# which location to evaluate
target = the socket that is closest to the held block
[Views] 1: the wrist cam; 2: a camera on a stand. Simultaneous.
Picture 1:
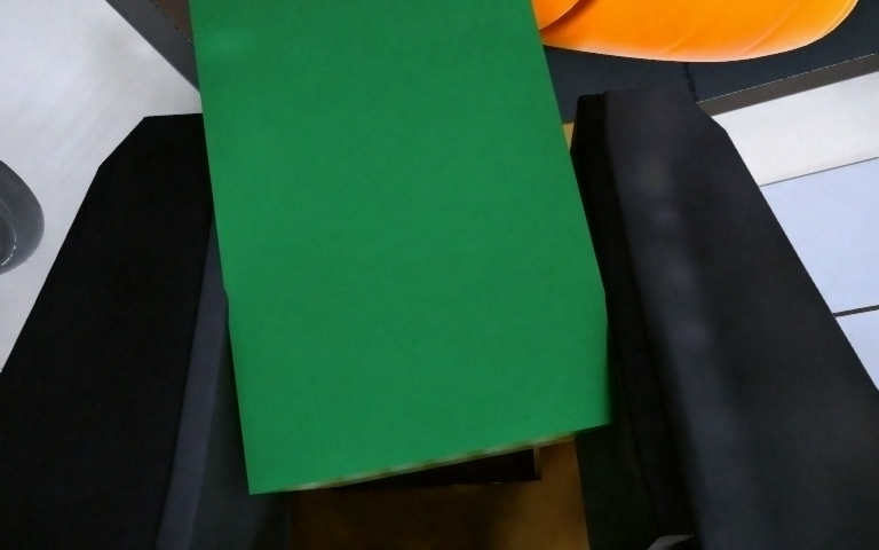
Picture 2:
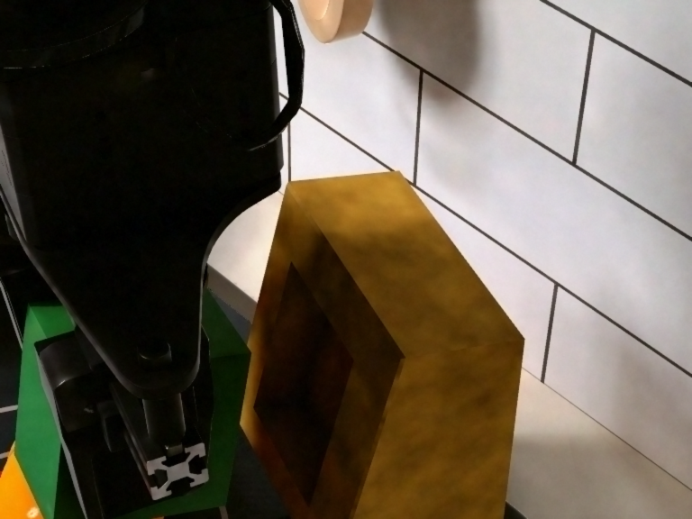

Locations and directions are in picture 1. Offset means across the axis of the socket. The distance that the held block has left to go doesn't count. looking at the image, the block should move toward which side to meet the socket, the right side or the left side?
the left side
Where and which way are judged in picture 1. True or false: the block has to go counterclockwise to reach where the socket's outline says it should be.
False.
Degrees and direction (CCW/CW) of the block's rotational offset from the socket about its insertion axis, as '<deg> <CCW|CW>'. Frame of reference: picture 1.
8 CCW
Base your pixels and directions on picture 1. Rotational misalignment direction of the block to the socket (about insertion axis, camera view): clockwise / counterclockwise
counterclockwise
